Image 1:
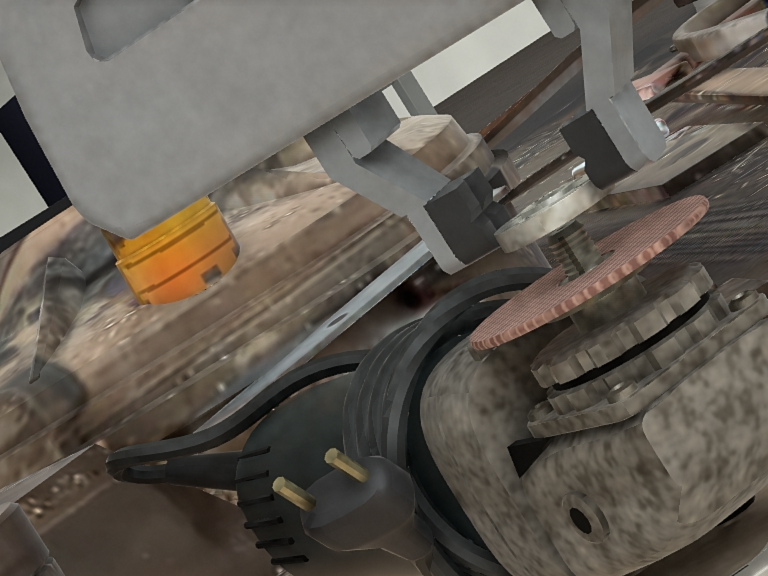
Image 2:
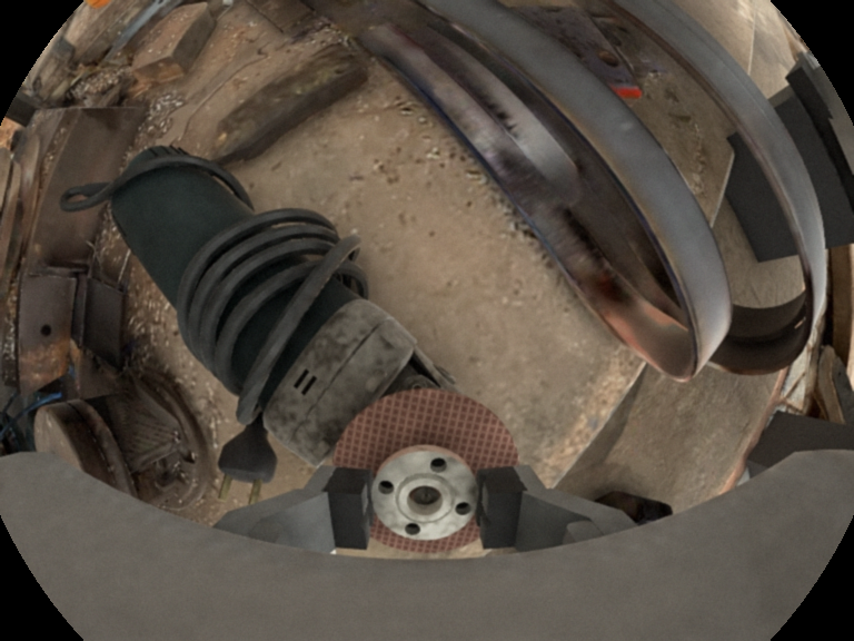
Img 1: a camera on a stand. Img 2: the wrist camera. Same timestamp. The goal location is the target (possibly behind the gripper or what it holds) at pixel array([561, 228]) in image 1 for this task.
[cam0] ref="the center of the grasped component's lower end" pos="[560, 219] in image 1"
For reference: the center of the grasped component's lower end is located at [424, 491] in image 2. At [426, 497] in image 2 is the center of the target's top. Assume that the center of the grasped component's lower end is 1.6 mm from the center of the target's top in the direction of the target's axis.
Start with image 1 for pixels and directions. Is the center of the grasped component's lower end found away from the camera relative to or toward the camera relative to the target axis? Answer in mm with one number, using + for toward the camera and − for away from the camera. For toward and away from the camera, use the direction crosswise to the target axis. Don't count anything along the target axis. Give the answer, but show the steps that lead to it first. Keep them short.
Image 1: leading end at [560, 219], target at [561, 228]
Image 2: leading end at [424, 491], target at [426, 497]
Let g be the gap along the axis, d the offset away from image 1's camera, and s the offset to the right in image 1
s ≈ 0.9 mm
In image 1 it looks 1.9 mm out along the axis: 0.99 g + 0.1 d = 1.9
In image 2 it looks -2.0 mm out along the axis: 0.5 g - 0.8 d - 0.33 s = -2.0
Solving: g = 1.6 mm, d = 3.1 mm
Final answer: -3.1
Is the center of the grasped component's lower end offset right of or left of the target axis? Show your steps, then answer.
Leading end at [560, 219], target at [561, 228]
Gap along the axis ≈ 1.6 mm
Pushed straight on, it lands at [563, 225]
Its miss has a component of 3.8 px right
Scale that way ≈ 4.34 px/mm
Offset = 3.8 / 4.34 = 0.9 mm
Final answer: Right
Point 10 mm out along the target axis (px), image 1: [538, 191]
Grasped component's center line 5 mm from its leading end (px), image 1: [548, 200]
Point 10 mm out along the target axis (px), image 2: [426, 515]
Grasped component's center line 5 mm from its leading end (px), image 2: [424, 499]
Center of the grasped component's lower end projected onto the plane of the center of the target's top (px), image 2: [424, 488]
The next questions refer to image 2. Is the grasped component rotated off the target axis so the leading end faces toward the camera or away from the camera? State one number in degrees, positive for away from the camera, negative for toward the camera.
0
